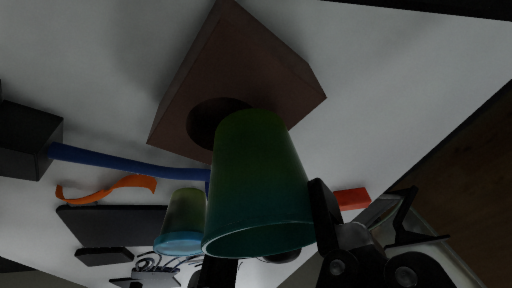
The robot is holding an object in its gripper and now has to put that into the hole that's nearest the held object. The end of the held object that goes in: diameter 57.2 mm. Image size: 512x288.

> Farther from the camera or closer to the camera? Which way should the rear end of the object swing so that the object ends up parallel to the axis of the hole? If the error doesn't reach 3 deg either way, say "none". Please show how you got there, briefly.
If it were straight, the object would be seen about 45° from end-on
It's seen about 49° from end-on
Its rear end leans 49 - 45 = 4° farther from the camera, so its leading end points closer to the camera
Final answer: Closer

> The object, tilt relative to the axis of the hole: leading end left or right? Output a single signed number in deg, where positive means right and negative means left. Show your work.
Leading end at (250, 133)
50 mm back along its center line: (260, 195)
If it were straight, that would be at (258, 193)
The difference has a component of 2.2 px right
At about 1.69 px/mm, that's 2.2 / 1.69 = 1.3 mm
Its rear end leans asin(1.3 / 50) = 1° that way, so its leading end points left
Final answer: -1

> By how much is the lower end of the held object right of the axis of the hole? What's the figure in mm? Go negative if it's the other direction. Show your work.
Leading end at (250, 133), hole at (224, 128)
Gap along the axis ≈ 9.2 mm
Pushed straight in, it lands at (249, 124)
Its miss has a component of 25.0 px right
Scale that way ≈ 1.3 px/mm
Offset = 25.0 / 1.3 = 19.2 mm
Final answer: 19.2

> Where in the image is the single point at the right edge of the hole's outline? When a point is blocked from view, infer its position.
(262, 126)

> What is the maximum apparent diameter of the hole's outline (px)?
76 px

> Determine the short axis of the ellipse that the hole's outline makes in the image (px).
55 px

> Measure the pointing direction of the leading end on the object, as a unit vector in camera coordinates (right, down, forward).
[-0.13, -0.78, 0.61]

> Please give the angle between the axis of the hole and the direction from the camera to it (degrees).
44 deg
